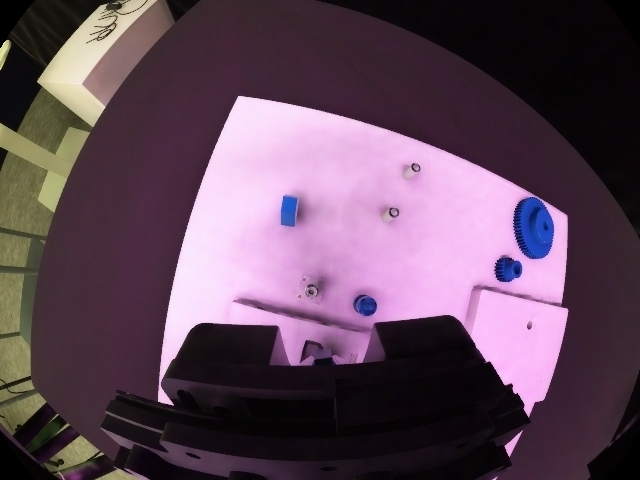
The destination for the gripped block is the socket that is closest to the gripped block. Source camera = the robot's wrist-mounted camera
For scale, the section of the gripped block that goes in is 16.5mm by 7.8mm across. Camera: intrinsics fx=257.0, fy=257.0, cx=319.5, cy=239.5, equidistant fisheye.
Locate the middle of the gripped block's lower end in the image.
[323, 360]
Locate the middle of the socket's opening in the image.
[312, 357]
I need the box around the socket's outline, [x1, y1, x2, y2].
[302, 343, 320, 368]
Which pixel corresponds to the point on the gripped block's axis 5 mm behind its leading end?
[323, 362]
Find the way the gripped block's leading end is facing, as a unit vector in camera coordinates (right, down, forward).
[-0.01, 0.12, 0.99]
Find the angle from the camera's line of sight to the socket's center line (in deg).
19°
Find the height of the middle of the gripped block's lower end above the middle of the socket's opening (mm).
1 mm
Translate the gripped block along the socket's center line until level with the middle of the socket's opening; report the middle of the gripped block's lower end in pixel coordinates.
[323, 359]
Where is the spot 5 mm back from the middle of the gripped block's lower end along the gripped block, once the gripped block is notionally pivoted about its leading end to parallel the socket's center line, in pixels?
[324, 362]
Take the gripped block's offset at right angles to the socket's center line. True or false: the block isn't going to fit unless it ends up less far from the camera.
True
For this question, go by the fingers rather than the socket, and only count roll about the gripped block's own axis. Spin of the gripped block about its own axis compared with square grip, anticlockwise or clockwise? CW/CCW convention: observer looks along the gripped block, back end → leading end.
Anticlockwise
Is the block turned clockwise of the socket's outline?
No.
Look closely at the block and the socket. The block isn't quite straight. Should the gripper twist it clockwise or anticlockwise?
clockwise
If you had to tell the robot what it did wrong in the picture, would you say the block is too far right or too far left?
I'd say it's too far right.
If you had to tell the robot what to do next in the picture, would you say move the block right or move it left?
I'd say move it left.
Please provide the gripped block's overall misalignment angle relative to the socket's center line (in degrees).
4°
